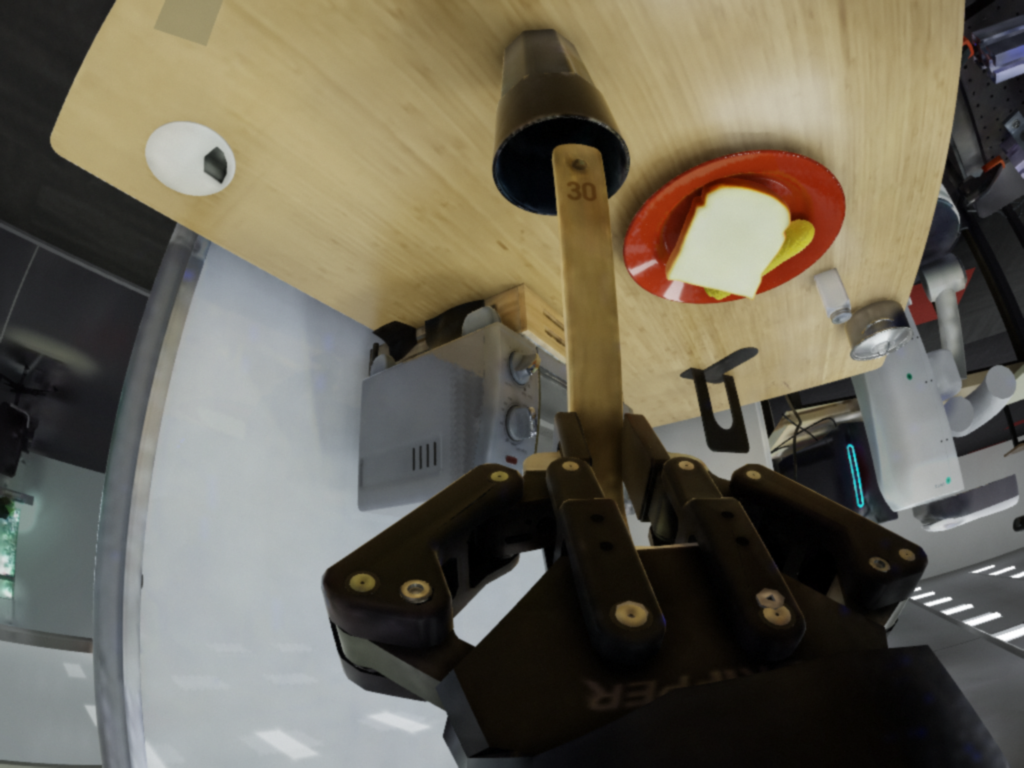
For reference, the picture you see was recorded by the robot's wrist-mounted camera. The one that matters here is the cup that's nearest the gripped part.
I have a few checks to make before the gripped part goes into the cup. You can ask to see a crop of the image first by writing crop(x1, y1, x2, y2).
crop(380, 0, 750, 370)
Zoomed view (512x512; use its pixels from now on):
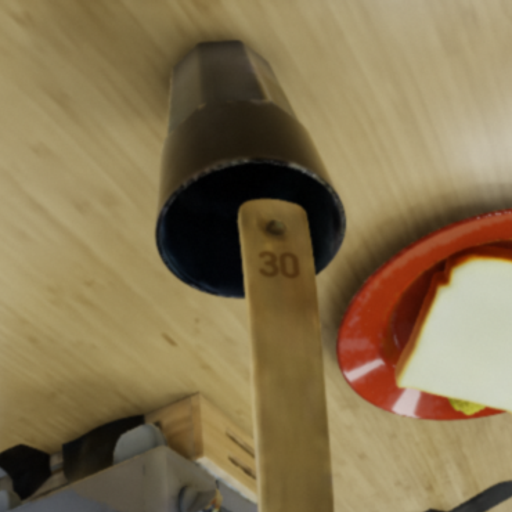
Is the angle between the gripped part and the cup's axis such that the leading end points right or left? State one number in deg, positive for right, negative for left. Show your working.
Leading end at (269, 205)
50 mm back along its center line: (279, 311)
If it were straight, that would be at (290, 304)
The difference has a component of 12.1 px left
At about 3.11 px/mm, that's 12.1 / 3.11 = 3.9 mm
Its back end leans asin(3.9 / 50) = 4° that way, so its leading end points right
Answer: +4
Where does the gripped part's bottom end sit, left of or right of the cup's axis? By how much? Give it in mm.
right, 9.0 mm
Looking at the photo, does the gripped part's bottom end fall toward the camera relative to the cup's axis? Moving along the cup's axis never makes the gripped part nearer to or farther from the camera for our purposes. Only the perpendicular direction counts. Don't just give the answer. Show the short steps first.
Leading end at (269, 205), cup at (251, 235)
Gap along the axis ≈ 11.1 mm
Pushed straight in, it lands at (265, 187)
Its miss has a component of 45.0 px toward the camera
Scale that way ≈ 1.9 px/mm
Offset = 45.0 / 1.9 = 23.7 mm
Answer: yes
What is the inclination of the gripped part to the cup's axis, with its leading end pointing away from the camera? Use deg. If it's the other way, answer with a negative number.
-3
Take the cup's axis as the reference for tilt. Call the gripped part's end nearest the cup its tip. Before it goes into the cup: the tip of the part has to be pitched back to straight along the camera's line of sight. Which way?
Away from the lens
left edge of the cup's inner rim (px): (162, 252)
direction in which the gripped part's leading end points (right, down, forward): [0.01, -0.94, 0.33]
